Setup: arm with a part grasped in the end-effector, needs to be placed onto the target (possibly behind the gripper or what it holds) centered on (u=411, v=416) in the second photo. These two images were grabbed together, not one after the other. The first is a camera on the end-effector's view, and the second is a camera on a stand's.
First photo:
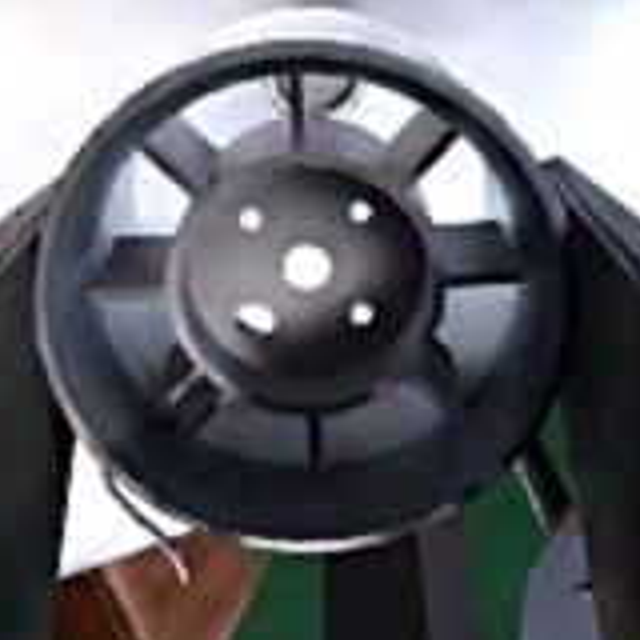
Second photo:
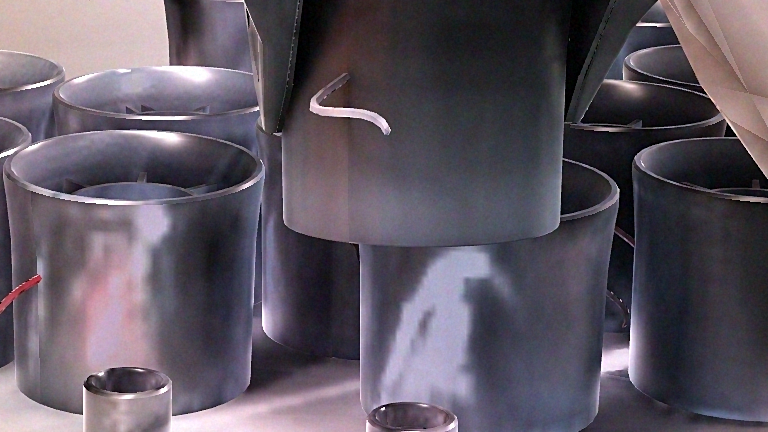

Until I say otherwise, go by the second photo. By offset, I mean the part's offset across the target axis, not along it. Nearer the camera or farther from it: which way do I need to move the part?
Farther from it.
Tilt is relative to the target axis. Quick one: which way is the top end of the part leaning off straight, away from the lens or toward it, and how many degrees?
Away from the lens, 6°
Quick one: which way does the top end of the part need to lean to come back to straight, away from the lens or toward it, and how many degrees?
Toward the lens, 6°
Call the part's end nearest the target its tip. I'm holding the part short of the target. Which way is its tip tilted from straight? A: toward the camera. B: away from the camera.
A
